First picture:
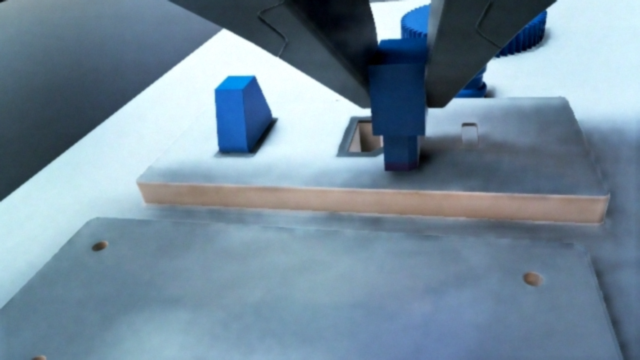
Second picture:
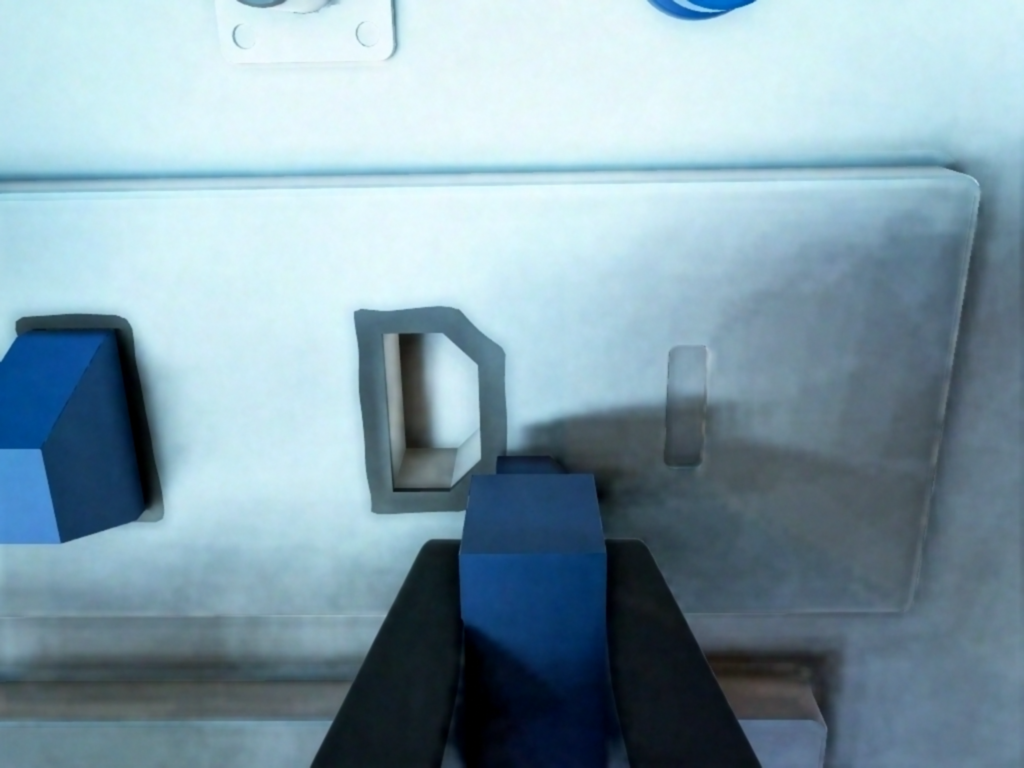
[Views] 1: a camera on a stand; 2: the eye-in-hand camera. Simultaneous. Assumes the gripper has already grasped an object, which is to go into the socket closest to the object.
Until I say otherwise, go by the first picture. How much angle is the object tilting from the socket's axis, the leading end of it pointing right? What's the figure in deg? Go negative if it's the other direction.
0
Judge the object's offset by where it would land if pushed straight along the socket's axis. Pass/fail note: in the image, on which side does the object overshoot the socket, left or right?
Right
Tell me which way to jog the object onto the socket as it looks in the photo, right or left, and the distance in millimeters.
Left, 9 millimeters
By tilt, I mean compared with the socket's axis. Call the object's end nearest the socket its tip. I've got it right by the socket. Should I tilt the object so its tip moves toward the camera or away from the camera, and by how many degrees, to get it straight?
Tip away from the camera, 4°
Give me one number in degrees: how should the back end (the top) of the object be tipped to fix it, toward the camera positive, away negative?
+4°
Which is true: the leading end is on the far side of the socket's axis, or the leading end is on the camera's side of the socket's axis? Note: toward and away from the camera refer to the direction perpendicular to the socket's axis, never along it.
camera's side
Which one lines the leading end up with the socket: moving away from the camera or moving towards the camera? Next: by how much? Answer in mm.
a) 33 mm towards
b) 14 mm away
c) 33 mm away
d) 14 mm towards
b
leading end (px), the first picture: [403, 155]
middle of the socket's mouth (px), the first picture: [370, 135]
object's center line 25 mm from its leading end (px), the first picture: [401, 57]
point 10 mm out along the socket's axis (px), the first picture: [367, 102]
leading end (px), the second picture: [533, 525]
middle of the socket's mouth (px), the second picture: [433, 415]
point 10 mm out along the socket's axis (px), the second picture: [423, 455]
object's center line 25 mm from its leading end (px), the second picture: [533, 656]
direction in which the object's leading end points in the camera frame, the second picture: [0.02, -0.29, 0.96]
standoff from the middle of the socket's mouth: 1 mm
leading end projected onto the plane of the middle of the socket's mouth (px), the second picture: [533, 519]
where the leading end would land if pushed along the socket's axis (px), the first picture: [404, 159]
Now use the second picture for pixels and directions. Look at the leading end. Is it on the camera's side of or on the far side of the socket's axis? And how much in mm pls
far side, 11 mm
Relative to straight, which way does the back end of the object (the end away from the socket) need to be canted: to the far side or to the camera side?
Far side
